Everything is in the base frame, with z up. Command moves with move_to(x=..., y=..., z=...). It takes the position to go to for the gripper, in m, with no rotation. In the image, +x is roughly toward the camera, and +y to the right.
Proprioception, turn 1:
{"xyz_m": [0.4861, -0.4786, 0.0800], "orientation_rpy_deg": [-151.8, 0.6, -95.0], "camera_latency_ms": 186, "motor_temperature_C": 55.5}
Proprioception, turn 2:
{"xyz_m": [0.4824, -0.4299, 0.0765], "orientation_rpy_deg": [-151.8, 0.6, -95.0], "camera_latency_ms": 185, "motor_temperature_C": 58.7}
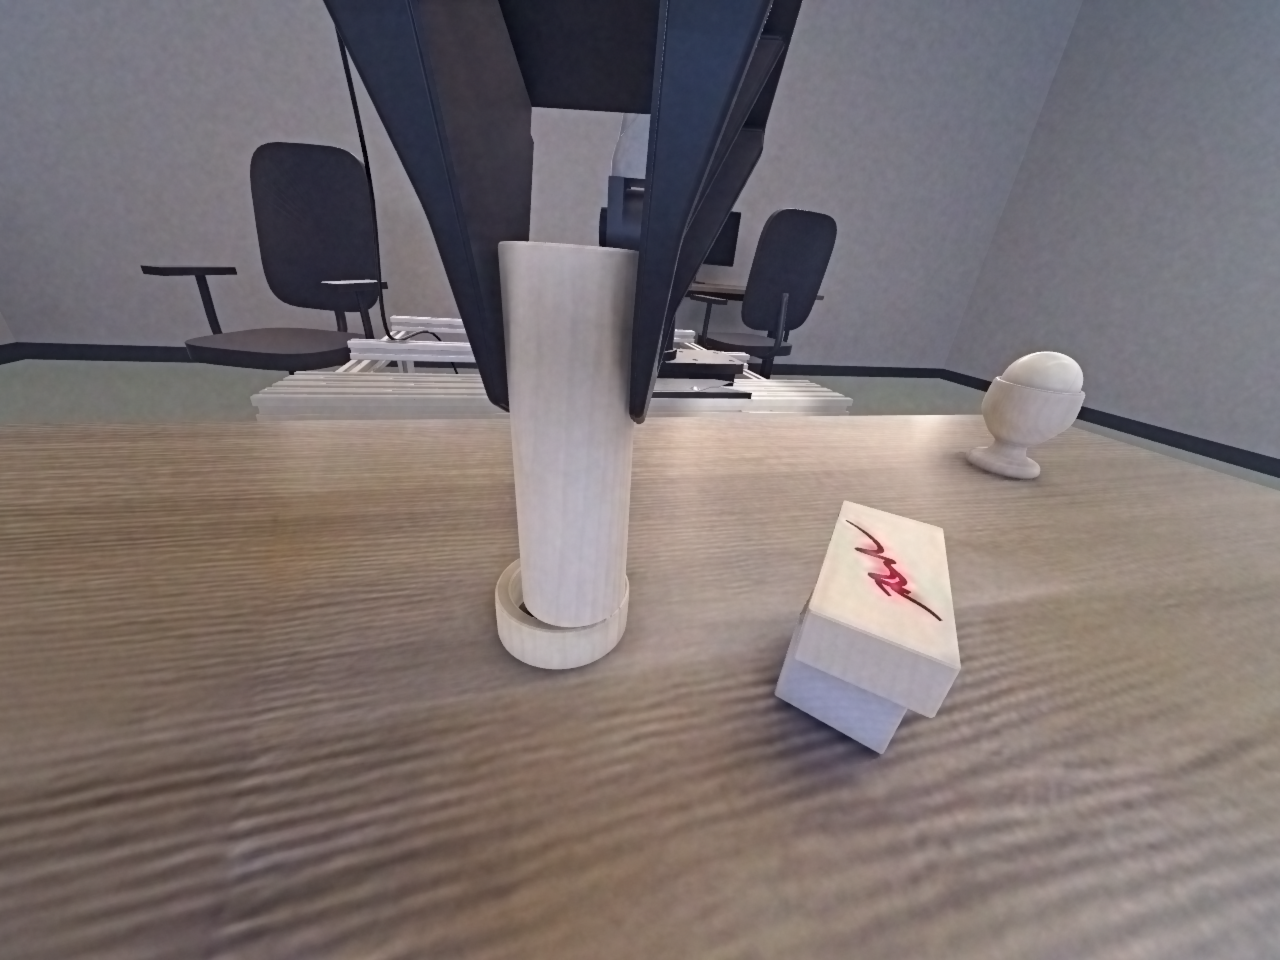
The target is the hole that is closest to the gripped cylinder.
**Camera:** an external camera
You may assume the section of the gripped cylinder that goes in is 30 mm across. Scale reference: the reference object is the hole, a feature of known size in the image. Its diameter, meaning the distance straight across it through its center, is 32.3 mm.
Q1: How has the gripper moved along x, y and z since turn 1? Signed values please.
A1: [-0.0037, 0.0487, -0.0035]
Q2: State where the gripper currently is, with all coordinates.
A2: [0.4824, -0.4299, 0.0765]
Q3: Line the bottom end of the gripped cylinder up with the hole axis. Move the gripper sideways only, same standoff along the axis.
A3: move_to(x=0.4740, y=-0.4343, z=0.0765)
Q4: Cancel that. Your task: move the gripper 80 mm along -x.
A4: move_to(x=0.4024, y=-0.4299, z=0.0765)
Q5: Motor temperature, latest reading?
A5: 58.7 C
